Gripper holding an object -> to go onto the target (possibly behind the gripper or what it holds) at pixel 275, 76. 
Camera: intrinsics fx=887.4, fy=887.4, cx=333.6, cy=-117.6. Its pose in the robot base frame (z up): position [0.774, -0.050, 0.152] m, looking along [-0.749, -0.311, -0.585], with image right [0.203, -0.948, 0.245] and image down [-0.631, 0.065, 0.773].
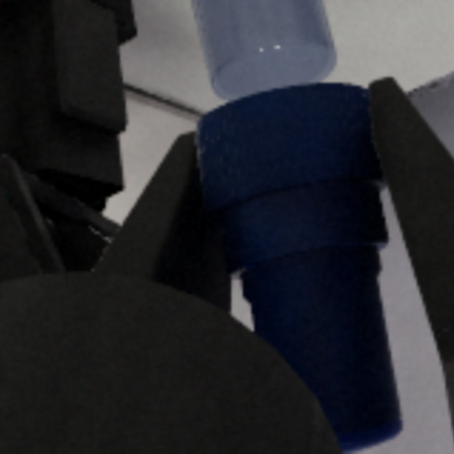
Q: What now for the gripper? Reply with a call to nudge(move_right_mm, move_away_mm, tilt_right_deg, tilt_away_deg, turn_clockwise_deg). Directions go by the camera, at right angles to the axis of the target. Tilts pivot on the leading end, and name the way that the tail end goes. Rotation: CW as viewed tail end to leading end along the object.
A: nudge(-0.3, -1.6, 4, -7, 0)
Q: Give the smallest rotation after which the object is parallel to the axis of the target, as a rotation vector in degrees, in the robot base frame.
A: [2, 8, 0]
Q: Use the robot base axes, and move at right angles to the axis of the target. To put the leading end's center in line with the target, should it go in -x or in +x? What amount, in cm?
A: 0.15 cm +x
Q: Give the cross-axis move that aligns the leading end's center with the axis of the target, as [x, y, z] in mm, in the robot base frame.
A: [1.5, 0.7, 0.0]
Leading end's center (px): (285, 112)
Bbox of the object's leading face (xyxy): [195, 80, 372, 139]
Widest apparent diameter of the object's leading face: 180 px
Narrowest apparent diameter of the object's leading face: 49 px
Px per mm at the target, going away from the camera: 2.7
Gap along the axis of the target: 0.55 cm
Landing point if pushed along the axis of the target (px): (277, 80)
